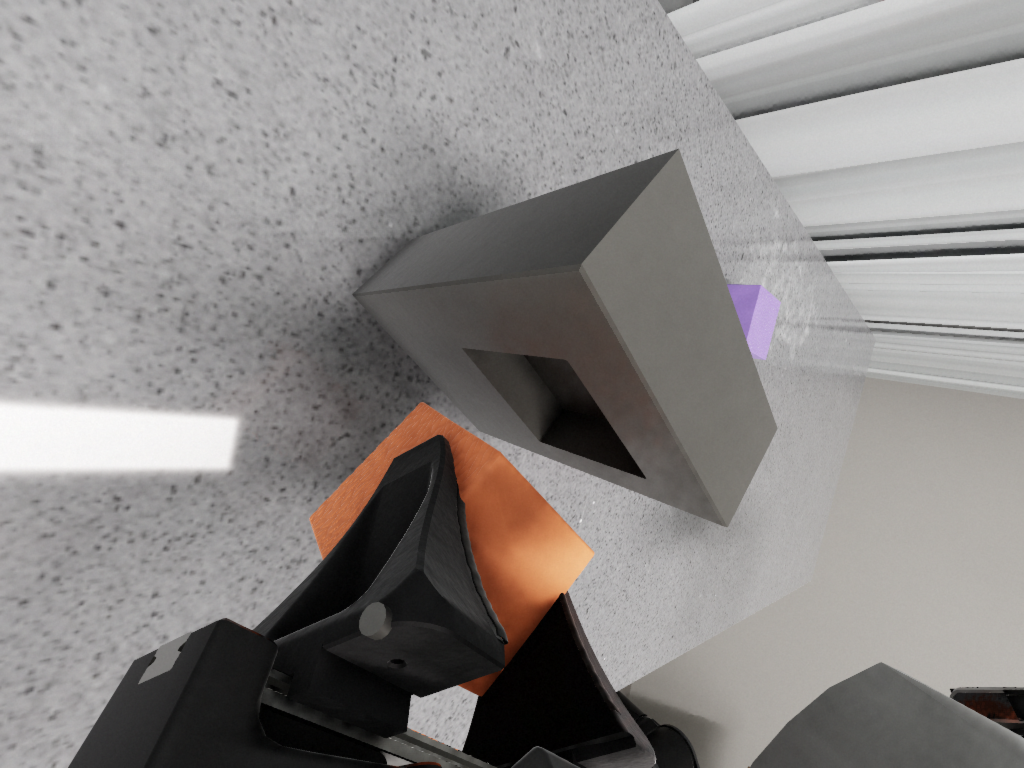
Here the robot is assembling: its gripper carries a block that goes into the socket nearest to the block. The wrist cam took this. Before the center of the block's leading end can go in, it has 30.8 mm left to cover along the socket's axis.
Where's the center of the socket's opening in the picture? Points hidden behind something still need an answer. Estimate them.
(549, 410)
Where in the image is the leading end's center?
(504, 473)
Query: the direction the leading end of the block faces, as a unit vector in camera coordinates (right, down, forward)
[0.65, -0.72, 0.25]
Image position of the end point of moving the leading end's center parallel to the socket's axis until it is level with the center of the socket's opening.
(550, 411)
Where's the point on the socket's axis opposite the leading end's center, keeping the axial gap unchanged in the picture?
(503, 472)
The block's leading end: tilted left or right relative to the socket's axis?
Right
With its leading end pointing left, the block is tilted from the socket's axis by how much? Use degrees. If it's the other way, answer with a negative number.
-3.7
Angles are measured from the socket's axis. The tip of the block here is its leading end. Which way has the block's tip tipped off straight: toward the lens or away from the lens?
Toward the lens, by 4.8°.
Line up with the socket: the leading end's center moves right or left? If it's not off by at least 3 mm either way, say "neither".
neither
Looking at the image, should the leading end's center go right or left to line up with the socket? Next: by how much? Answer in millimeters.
0 mm
